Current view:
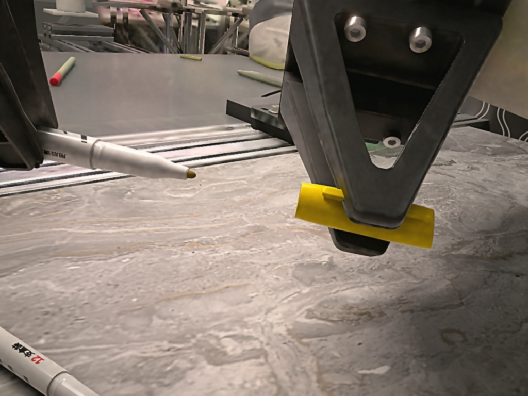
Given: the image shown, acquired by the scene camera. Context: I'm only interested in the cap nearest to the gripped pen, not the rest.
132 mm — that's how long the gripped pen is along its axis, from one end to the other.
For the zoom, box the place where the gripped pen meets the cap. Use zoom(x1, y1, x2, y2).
zoom(50, 50, 340, 340)
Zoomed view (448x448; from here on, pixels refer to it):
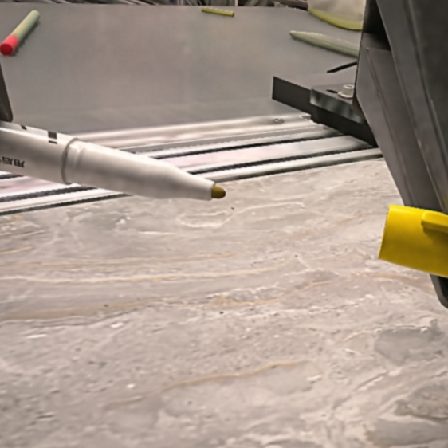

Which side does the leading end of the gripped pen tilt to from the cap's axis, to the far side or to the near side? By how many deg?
near side, 1°
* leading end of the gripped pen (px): (225, 194)
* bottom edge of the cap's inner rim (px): (378, 256)
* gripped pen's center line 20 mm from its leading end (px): (130, 173)
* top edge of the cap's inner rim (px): (389, 207)
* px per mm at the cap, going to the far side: 0.1
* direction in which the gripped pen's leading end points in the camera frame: [0.97, 0.21, -0.08]
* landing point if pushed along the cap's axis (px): (384, 229)
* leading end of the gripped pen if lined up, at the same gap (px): (221, 196)
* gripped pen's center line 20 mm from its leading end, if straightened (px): (130, 173)
